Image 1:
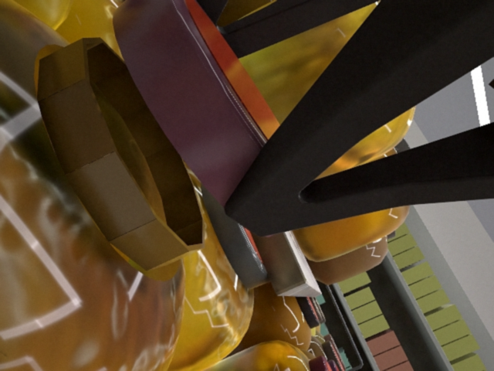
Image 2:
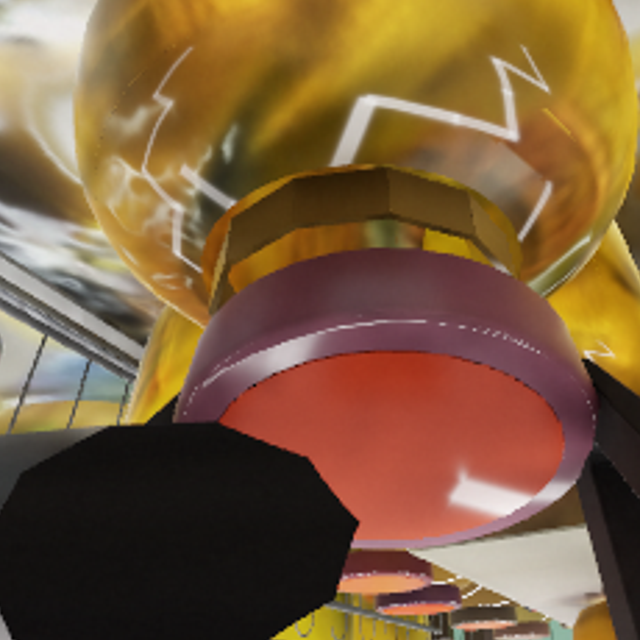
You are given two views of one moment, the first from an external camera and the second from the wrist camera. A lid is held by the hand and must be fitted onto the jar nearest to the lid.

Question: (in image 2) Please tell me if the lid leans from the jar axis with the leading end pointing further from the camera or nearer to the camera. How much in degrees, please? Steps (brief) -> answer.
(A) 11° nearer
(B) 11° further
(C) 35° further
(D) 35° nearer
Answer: Leading end at [384, 394]
10 mm back along its center line: [386, 439]
If it were straight, that would be at [387, 444]
The difference has a component of 4.0 px nearer to the camera
At about 2.07 px/mm, that's 4.0 / 2.07 = 1.9 mm
Its rear end leans asin(1.9 / 10) = 11° that way, so its leading end points further from the camera
Answer: B

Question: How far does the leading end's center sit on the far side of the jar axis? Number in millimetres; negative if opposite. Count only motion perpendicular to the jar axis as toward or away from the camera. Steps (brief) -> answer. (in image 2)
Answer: Image 2: leading end at [384, 394], jar at [365, 319]
Image 1: leading end at [207, 123], jar at [154, 145]
Let g be the gap along the axis, d the offset away from image 2's camera, and s the offset to the right in image 2
s ≈ 3.0 mm
In image 2 it looks 14.5 mm out along the axis: 0.84 g + 0.55 d - 0.01 s = 14.5
In image 1 it looks 0.9 mm across the axis (down is positive): 0.81 d - 0.58 s = 0.9
Solving: g = 15.2 mm, d = 3.3 mm
Answer: 3.3

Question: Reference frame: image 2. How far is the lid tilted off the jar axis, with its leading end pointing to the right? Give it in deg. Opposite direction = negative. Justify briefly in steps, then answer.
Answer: Leading end at [384, 394]
10 mm back along its center line: [386, 439]
If it were straight, that would be at [387, 444]
The difference has a component of 1.2 px to the left
At about 5.54 px/mm, that's 1.2 / 5.54 = 0.2 mm
Its rear end leans asin(0.2 / 10) = 1° that way, so its leading end points to the right
Answer: 1

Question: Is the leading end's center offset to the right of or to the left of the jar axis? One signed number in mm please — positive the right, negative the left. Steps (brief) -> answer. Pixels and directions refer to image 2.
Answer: Leading end at [384, 394], jar at [365, 319]
Gap along the axis ≈ 15.2 mm
Pushed straight on, it lands at [380, 327]
Its miss has a component of 14.5 px to the right
Scale that way ≈ 4.83 px/mm
Offset = 14.5 / 4.83 = 3.0 mm
Answer: 3.0
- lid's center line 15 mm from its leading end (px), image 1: [251, 93]
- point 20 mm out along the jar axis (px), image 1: [220, 113]
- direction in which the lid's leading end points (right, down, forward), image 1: [-0.83, 0.51, 0.22]
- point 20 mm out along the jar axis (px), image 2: [369, 410]
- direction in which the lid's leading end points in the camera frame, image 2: [0.00, -0.66, 0.75]
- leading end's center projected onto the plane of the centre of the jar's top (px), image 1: [158, 146]
